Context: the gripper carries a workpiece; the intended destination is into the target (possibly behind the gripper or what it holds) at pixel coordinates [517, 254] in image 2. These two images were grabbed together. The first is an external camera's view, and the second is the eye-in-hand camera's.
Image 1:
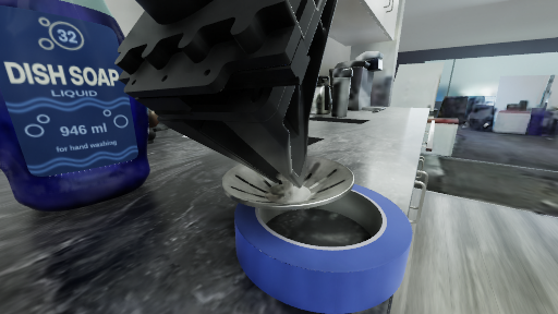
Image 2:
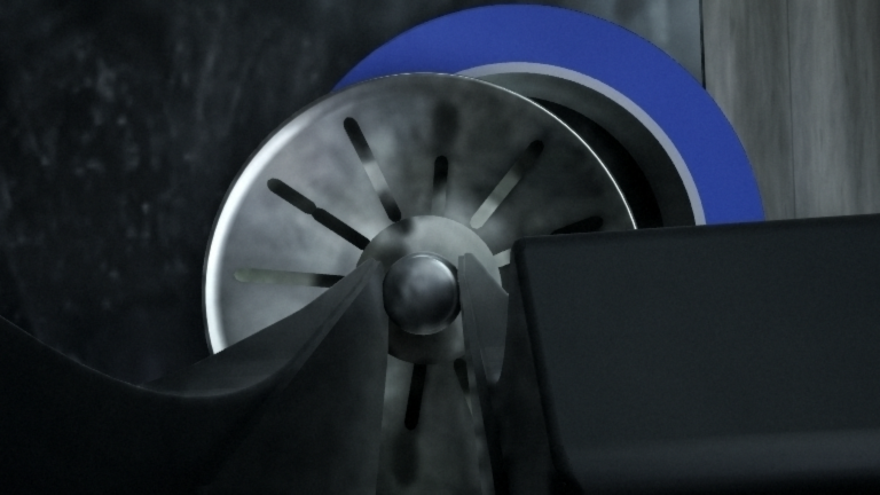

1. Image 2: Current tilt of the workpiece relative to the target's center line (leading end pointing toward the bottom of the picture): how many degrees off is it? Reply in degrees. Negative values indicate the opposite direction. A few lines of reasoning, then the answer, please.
Leading end at [426, 288]
10 mm back along its center line: [423, 293]
If it were straight, that would be at [425, 291]
The difference has a component of 2.5 px toward the bottom of the picture
At about 5.18 px/mm, that's 2.5 / 5.18 = 0.5 mm
Its back end leans asin(0.5 / 10) = 3° that way, so its leading end points toward the top of the picture
=> -3

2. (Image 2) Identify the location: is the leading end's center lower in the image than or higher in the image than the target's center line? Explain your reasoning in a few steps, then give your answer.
Leading end at [426, 288], target at [517, 254]
Gap along the axis ≈ 5.0 mm
Pushed straight in, it lands at [427, 287]
Its miss has a component of 32.8 px toward the bottom of the picture
Scale that way ≈ 4.71 px/mm
Offset = 32.8 / 4.71 = 7.0 mm
=> Lower

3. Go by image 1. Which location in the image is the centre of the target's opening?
[317, 206]

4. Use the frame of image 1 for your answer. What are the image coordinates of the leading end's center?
[287, 195]

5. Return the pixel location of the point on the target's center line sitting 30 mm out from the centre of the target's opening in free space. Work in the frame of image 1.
[320, 163]

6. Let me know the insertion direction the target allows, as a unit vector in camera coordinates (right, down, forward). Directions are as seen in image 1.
[0.00, 0.96, 0.28]

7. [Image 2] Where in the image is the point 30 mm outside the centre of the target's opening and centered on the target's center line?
[532, 255]

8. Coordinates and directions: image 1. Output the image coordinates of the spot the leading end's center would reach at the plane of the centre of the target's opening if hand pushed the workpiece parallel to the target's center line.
[287, 202]
